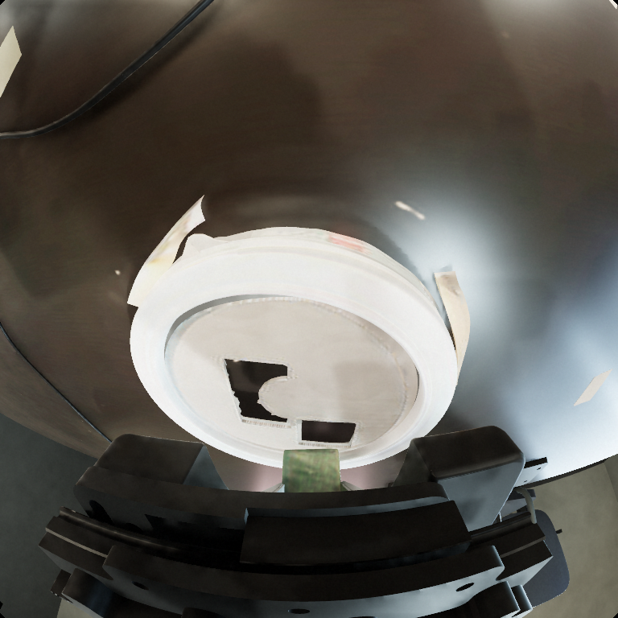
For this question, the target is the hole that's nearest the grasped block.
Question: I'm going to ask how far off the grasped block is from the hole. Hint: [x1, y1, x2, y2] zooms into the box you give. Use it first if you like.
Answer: [220, 370, 380, 530]
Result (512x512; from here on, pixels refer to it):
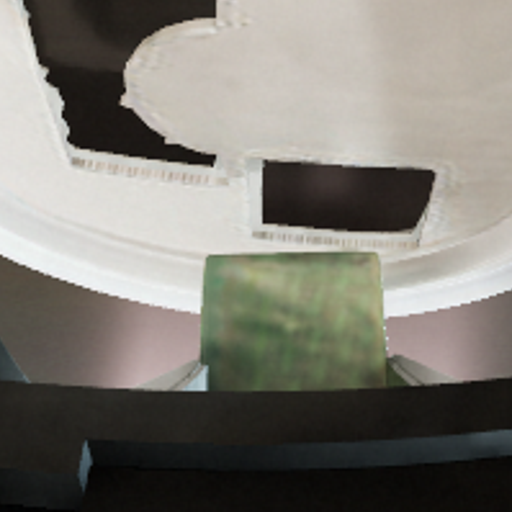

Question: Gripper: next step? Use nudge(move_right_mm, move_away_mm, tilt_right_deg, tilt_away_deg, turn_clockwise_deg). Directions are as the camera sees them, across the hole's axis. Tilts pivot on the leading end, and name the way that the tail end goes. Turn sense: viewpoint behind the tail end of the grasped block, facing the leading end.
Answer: nudge(7.4, 11.7, -6, -5, 1)

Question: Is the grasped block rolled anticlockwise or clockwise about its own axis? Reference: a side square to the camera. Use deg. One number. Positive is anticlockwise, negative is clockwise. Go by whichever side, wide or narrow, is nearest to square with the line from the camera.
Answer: 1

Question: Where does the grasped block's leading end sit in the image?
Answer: (293, 278)

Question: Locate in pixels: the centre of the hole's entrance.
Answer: (338, 208)

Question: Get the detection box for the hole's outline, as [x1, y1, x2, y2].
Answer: [244, 157, 439, 249]

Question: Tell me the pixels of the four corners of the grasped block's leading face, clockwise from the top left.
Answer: (202, 250), (381, 246), (373, 300), (218, 303)

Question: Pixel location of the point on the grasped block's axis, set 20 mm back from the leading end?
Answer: (295, 383)

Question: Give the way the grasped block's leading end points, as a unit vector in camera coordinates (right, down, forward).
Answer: [-0.01, -0.67, 0.74]

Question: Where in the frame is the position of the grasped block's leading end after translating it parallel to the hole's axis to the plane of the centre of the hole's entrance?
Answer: (304, 176)

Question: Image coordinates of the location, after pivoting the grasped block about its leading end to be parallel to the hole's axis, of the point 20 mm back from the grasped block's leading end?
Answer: (283, 379)

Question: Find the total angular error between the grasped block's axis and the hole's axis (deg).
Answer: 8°
